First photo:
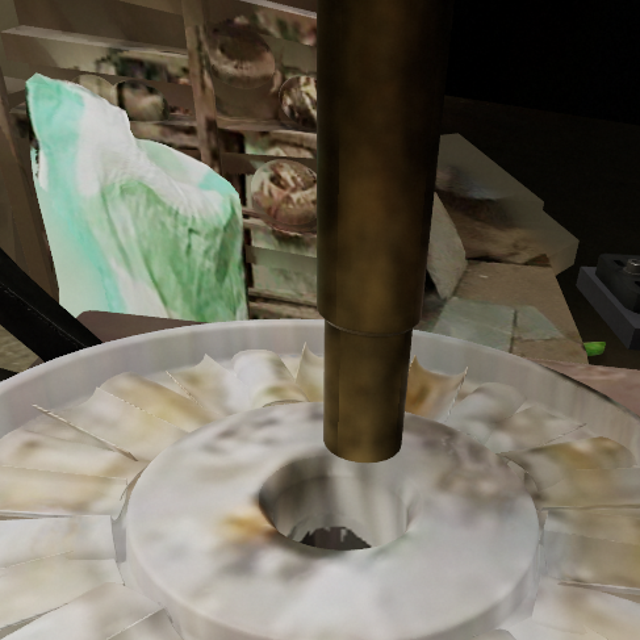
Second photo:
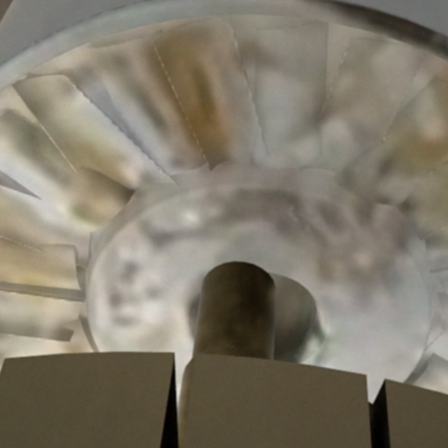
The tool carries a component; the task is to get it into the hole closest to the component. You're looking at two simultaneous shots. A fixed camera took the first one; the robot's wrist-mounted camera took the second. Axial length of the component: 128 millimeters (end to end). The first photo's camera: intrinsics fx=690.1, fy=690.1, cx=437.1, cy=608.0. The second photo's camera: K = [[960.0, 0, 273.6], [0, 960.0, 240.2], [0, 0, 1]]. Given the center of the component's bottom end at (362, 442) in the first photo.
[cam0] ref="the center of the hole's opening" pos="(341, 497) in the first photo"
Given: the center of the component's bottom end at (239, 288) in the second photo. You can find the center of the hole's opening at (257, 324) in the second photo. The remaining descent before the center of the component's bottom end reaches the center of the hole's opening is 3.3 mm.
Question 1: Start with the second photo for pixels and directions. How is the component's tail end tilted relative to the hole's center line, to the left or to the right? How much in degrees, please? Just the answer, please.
1 degree right

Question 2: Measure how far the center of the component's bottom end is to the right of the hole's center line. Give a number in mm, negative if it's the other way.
-4.0

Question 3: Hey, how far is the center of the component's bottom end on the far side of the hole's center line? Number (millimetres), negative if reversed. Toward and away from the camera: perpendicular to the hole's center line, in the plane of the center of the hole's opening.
-11.4

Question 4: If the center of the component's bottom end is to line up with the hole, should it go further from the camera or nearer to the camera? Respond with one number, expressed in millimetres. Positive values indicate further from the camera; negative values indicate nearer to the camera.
11.4
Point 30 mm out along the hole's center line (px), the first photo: (345, 307)
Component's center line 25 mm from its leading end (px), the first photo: (370, 290)
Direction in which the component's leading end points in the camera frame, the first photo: [-0.12, 0.72, 0.69]
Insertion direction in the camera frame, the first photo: [-0.11, 0.72, 0.69]
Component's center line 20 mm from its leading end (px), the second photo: (231, 371)
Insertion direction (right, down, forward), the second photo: [0.04, -0.62, 0.78]
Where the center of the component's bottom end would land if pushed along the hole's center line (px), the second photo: (240, 276)
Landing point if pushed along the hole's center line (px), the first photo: (361, 459)
